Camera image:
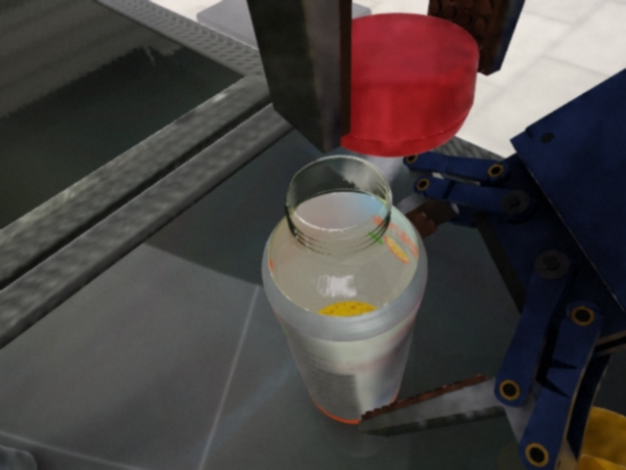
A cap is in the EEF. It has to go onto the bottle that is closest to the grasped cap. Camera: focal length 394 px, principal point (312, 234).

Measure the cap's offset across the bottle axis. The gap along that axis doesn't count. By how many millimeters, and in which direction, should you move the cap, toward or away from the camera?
9.2 mm toward the camera

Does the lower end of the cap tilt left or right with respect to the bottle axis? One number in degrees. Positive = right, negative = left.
-2

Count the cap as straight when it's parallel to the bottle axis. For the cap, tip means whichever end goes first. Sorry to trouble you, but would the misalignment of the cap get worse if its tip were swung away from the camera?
No

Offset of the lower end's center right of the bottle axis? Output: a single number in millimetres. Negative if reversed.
14.0

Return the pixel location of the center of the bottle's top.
(336, 190)

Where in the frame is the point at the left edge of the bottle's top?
(285, 192)

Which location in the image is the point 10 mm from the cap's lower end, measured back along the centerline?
(390, 77)

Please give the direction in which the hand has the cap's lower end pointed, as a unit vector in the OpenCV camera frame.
[0.07, 0.64, 0.76]

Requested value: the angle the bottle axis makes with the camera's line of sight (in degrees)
43

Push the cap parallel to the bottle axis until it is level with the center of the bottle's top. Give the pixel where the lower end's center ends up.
(384, 166)
